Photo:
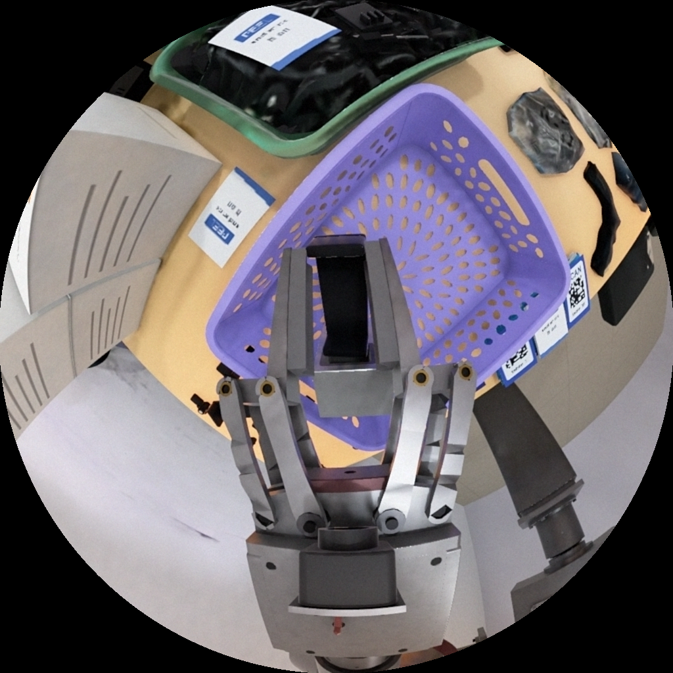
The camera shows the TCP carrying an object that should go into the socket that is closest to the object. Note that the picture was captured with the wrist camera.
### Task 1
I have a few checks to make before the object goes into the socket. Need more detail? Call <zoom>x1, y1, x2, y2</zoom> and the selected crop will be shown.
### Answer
<zoom>240, 180, 440, 380</zoom>
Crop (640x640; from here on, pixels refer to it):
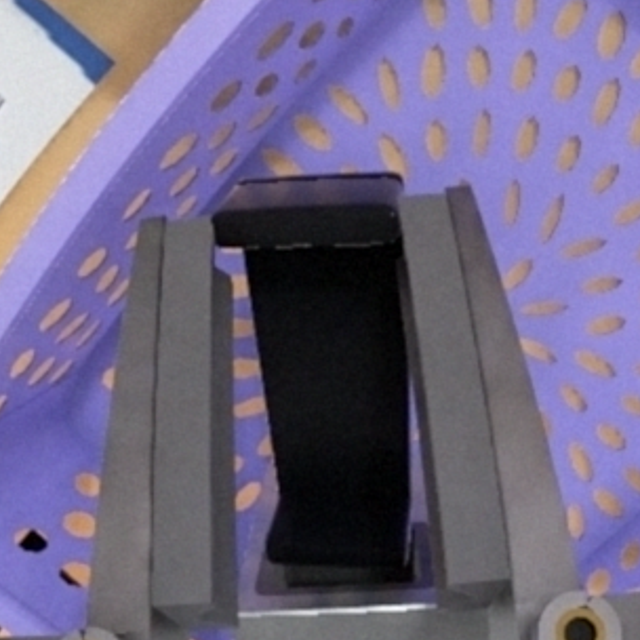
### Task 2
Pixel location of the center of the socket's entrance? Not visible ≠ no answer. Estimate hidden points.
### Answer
(346, 556)
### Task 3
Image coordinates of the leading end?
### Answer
(341, 535)
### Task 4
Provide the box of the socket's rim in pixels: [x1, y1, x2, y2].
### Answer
[270, 526, 422, 589]
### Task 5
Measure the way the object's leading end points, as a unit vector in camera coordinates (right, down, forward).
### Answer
[0.09, 0.77, 0.63]
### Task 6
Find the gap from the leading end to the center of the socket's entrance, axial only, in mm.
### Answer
3
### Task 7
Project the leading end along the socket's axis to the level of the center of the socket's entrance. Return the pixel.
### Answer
(342, 545)
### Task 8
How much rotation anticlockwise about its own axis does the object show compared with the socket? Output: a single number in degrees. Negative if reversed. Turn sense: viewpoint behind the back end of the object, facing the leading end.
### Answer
-7
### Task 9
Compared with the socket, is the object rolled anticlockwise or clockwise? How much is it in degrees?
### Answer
7° clockwise
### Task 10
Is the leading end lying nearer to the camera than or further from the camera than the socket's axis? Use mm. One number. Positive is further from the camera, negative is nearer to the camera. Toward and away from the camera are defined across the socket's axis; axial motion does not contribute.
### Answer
5
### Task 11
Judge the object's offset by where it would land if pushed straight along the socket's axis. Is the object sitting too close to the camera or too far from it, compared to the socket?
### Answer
Too far
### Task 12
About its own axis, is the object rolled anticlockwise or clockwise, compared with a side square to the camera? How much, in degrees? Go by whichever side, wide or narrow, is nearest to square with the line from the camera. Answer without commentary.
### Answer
10° clockwise
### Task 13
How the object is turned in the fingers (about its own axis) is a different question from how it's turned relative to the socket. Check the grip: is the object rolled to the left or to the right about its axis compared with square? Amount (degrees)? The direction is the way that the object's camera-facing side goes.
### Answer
9° left
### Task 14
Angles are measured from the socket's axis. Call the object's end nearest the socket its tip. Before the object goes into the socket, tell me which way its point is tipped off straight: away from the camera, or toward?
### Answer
Away
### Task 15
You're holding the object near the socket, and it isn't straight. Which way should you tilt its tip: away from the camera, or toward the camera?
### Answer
toward
